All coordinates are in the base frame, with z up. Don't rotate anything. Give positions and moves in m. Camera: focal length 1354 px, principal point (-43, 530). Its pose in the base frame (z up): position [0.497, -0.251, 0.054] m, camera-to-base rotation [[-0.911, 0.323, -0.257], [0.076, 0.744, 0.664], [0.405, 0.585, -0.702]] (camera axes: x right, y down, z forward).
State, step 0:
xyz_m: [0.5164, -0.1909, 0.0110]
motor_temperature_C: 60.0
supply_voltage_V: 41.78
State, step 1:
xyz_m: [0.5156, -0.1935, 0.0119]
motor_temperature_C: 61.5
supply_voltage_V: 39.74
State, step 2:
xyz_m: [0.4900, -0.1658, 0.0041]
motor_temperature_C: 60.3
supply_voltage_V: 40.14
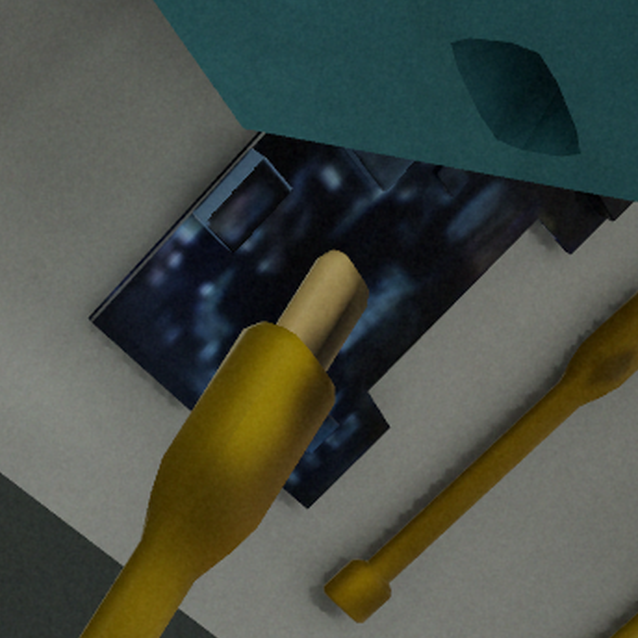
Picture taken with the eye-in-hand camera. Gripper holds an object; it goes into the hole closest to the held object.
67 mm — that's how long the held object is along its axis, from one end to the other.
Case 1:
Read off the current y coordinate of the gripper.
-0.1658 m
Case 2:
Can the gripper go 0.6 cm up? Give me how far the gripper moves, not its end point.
[0.0000, 0.0000, 0.0060]
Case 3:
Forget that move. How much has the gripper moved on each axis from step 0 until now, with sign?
[-0.0264, 0.0251, -0.0069]
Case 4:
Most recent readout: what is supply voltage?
40.14 V
